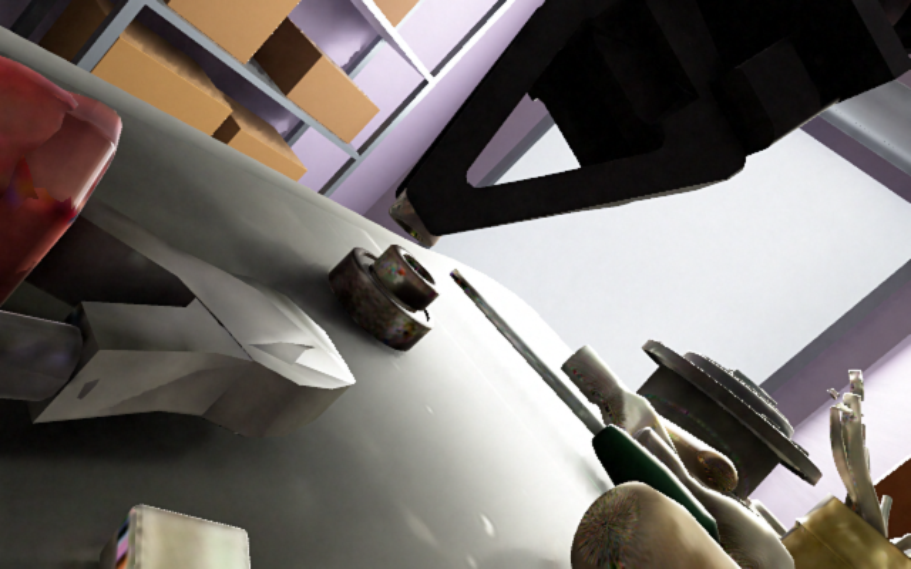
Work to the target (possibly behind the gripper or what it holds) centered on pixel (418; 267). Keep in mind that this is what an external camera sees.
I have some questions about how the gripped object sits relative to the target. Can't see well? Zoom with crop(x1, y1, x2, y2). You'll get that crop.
crop(320, 130, 500, 310)
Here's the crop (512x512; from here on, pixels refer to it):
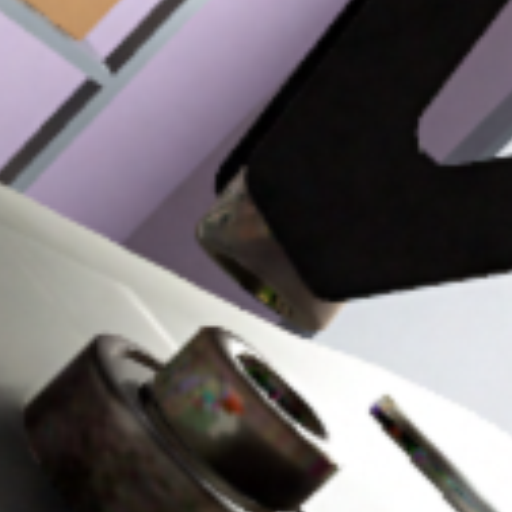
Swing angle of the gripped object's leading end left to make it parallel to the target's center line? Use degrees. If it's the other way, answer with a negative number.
6
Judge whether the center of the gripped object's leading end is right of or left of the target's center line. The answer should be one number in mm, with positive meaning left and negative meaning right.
8.8
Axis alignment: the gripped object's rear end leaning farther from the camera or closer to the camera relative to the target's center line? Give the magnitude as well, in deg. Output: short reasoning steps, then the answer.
If it were straight, the gripped object would be seen about 82° from end-on
It's seen about 99° from end-on
Its rear end leans 99 - 82 = 17° farther from the camera, so its leading end points closer to the camera
Final answer: farther, 17 degrees
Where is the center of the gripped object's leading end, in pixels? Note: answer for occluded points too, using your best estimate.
[255, 284]
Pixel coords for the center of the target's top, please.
[279, 390]
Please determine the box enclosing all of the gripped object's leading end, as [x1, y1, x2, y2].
[189, 230, 320, 337]
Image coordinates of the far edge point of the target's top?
[289, 377]
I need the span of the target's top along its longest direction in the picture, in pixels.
198 px
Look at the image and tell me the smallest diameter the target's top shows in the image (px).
35 px
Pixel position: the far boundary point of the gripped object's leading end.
[250, 296]
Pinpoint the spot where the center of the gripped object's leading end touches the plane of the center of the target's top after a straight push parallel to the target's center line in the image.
[217, 322]
